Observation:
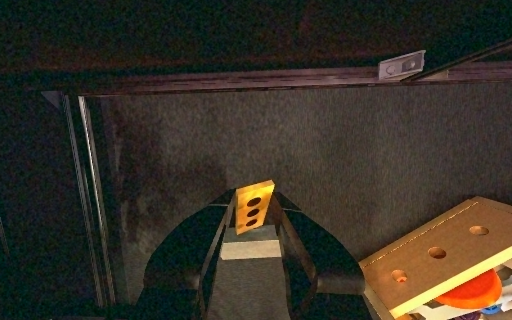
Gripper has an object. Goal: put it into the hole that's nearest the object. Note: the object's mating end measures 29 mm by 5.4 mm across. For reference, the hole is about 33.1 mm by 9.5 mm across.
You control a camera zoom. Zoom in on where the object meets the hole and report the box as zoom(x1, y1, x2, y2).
zoom(170, 150, 290, 270)
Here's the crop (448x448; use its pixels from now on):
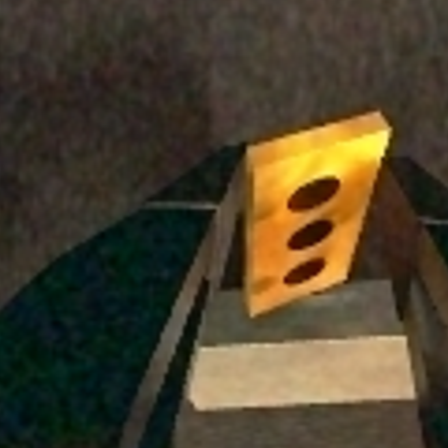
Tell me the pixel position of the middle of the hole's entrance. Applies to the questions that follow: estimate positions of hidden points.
[307, 309]
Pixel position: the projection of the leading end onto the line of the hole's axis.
[299, 271]
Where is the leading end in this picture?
[295, 289]
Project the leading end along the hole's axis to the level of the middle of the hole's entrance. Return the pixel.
[304, 327]
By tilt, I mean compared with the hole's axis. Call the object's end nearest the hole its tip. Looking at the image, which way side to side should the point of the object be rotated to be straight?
Right
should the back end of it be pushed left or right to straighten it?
left
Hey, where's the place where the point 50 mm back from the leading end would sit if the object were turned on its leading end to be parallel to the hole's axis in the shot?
[270, 182]
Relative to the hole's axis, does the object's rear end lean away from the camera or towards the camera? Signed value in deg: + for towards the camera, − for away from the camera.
6
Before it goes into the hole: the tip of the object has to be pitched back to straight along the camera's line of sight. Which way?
Toward the lens
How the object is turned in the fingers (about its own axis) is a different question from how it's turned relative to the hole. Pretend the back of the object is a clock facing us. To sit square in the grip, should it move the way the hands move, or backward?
It should move the way the hands move, 26°.
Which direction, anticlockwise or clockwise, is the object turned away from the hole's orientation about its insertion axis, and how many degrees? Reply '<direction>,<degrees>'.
anticlockwise,23
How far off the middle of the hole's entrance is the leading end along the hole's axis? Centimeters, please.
2.36 cm
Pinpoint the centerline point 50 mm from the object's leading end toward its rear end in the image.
[312, 193]
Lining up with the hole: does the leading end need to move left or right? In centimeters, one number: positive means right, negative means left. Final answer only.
0.21
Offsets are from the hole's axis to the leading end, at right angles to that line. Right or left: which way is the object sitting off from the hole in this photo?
left
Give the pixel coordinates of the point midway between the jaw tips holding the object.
[312, 159]
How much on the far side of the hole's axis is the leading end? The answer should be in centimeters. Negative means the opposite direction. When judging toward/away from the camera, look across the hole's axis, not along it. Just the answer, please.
-0.50
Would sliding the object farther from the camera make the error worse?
No
